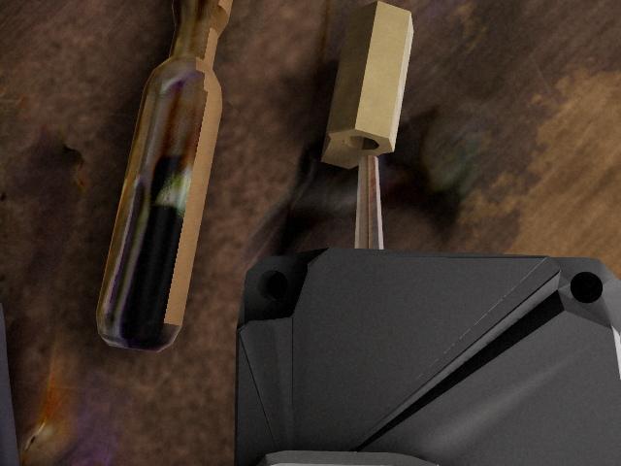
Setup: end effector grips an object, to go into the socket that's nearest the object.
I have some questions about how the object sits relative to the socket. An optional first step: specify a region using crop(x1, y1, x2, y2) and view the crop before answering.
crop(300, 120, 440, 260)
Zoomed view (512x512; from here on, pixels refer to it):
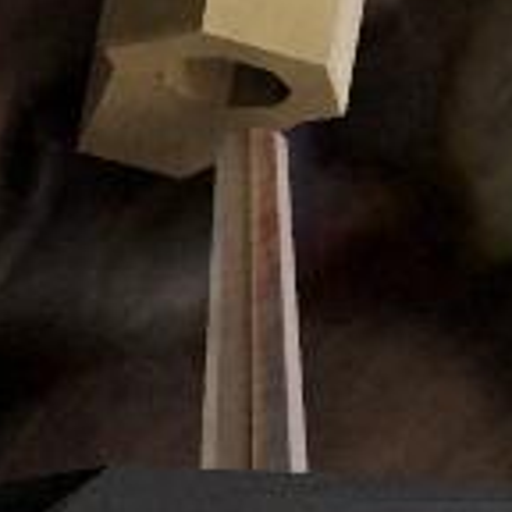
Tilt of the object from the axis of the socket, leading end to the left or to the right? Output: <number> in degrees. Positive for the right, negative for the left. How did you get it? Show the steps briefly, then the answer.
Leading end at (251, 139)
20 mm back along its center line: (252, 360)
If it were straight, that would be at (213, 357)
The difference has a component of 39.0 px to the right
At about 11.66 px/mm, that's 39.0 / 11.66 = 3.3 mm
Its back end leans asin(3.3 / 20) = 9° that way, so its leading end points to the left
=> -9
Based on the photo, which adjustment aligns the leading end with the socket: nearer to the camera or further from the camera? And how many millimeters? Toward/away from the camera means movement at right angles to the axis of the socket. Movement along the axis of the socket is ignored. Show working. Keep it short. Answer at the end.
Leading end at (251, 139), socket at (224, 83)
Gap along the axis ≈ 3.4 mm
Pushed straight in, it lands at (257, 102)
Its miss has a component of 13.7 px further from the camera
Scale that way ≈ 4.09 px/mm
Offset = 13.7 / 4.09 = 3.3 mm
=> nearer, 3.3 mm
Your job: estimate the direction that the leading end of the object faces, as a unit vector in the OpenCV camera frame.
[0.02, -0.98, 0.21]
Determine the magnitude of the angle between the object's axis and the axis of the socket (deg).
10°
